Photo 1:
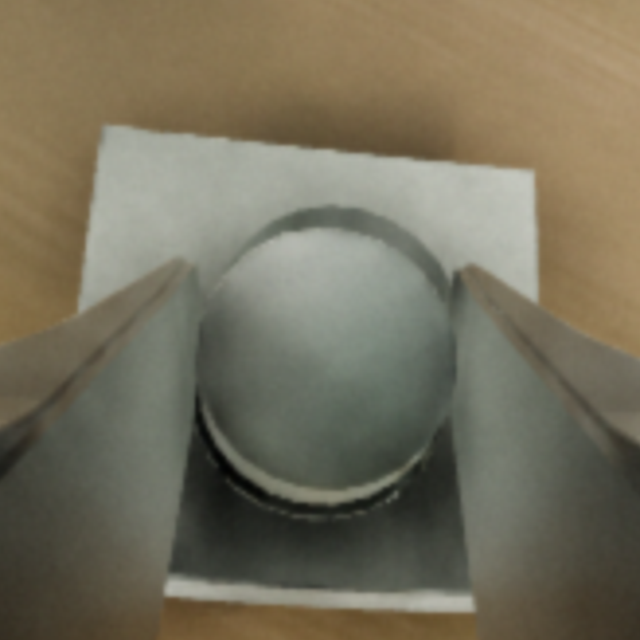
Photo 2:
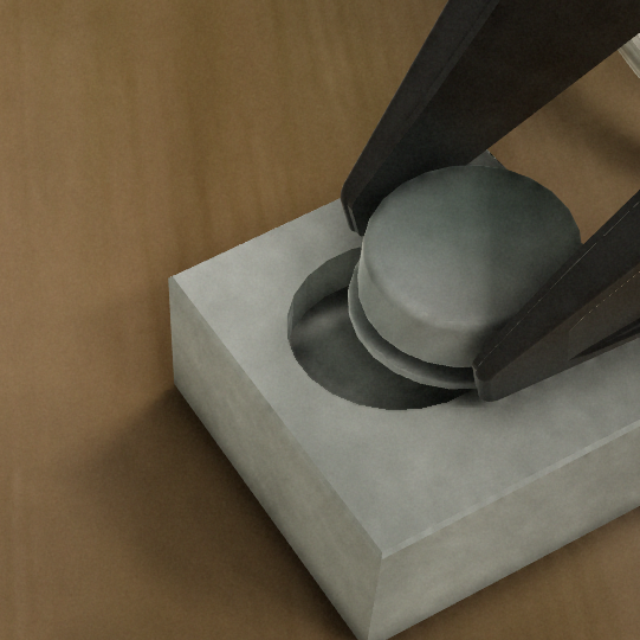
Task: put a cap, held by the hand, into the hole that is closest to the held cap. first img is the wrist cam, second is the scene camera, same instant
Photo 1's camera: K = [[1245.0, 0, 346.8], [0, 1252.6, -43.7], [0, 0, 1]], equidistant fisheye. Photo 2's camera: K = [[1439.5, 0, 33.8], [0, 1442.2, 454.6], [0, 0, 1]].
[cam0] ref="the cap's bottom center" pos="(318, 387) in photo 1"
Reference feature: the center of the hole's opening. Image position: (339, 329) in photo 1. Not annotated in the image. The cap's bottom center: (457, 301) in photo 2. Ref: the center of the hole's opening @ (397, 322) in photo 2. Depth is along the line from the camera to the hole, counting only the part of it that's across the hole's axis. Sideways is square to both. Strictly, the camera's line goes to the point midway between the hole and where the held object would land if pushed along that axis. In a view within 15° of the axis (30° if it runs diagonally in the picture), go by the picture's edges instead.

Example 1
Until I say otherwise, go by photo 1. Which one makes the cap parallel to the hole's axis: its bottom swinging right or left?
left
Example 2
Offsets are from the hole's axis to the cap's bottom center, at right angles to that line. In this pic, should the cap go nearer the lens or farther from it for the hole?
Farther
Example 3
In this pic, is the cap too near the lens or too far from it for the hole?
Too near
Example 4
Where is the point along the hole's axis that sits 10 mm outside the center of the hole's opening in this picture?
(355, 304)
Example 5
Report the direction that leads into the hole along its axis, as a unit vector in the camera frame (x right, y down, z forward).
[-0.17, 0.54, 0.82]
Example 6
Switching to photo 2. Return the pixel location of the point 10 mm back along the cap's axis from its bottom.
(468, 258)
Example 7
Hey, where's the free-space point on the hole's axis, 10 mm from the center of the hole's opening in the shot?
(404, 276)
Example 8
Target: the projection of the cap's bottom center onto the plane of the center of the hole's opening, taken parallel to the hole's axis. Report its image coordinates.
(455, 311)
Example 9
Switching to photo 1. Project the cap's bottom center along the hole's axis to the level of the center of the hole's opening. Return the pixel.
(315, 392)
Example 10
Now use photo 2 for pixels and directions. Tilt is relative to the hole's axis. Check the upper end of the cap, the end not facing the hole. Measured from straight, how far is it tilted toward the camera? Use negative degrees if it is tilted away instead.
3.3°
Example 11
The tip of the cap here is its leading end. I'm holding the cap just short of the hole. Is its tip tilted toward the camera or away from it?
Away from the camera.
